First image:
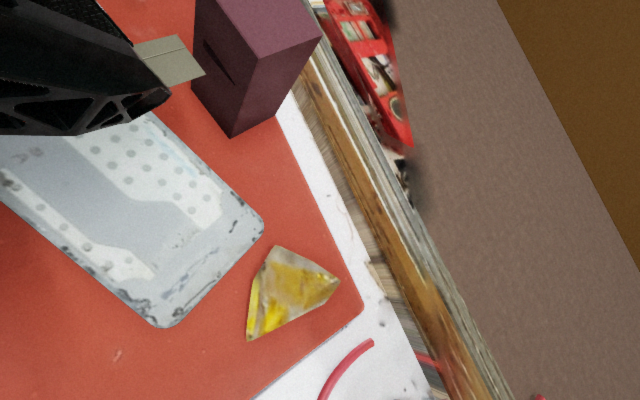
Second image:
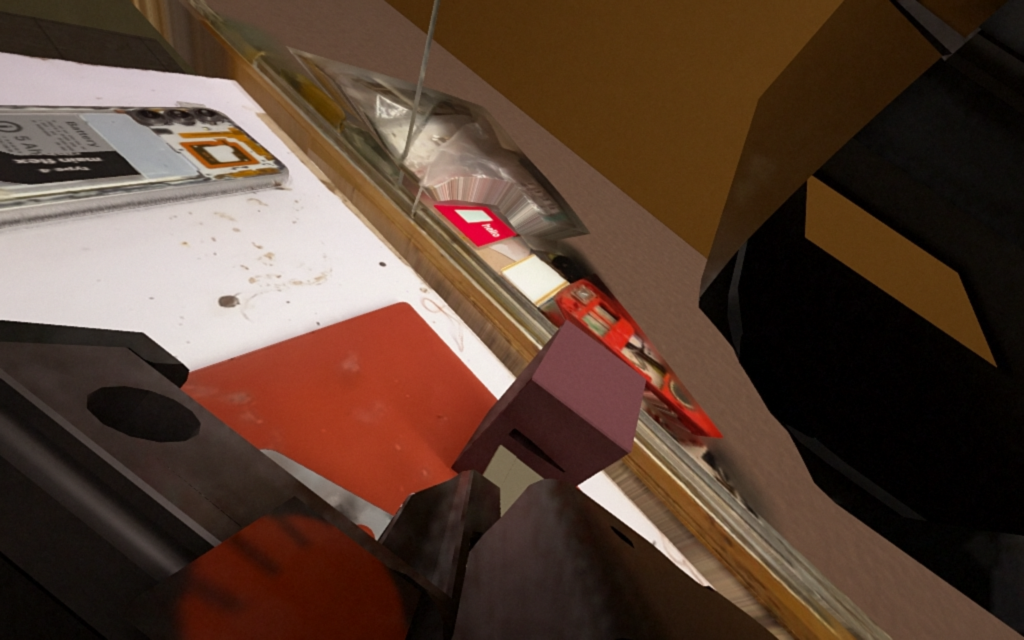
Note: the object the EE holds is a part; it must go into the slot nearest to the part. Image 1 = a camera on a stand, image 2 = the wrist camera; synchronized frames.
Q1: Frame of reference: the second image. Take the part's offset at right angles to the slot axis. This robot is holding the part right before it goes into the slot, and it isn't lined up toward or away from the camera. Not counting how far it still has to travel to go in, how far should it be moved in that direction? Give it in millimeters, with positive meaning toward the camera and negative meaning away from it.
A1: -6.9 mm
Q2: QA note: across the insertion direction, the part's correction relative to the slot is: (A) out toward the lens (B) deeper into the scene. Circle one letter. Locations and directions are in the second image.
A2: B
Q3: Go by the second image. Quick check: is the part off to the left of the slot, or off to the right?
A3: It's off to the left.
